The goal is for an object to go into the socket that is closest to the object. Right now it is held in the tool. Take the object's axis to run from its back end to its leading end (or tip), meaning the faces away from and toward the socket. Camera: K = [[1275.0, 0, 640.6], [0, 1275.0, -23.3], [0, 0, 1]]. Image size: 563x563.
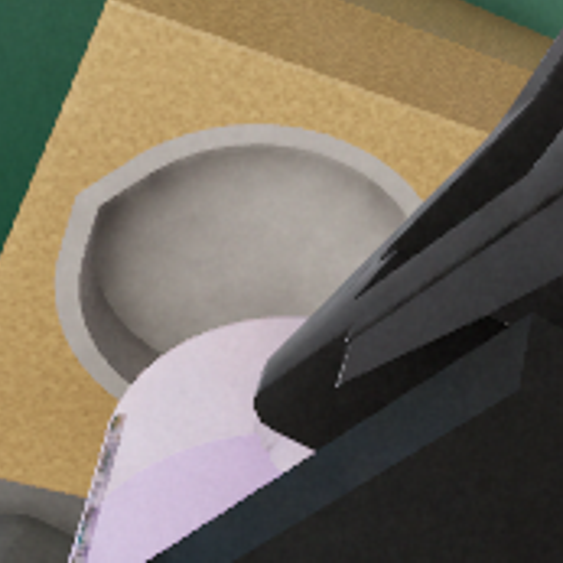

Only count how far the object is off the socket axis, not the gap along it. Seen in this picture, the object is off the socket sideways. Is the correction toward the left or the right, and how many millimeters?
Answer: Toward the left, 9 mm

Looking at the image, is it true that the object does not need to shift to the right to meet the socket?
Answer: Yes

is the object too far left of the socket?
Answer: no

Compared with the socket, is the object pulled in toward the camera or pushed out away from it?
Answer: Pushed out

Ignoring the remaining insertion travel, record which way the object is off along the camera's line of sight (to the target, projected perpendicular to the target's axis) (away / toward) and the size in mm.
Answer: Away, 10 mm
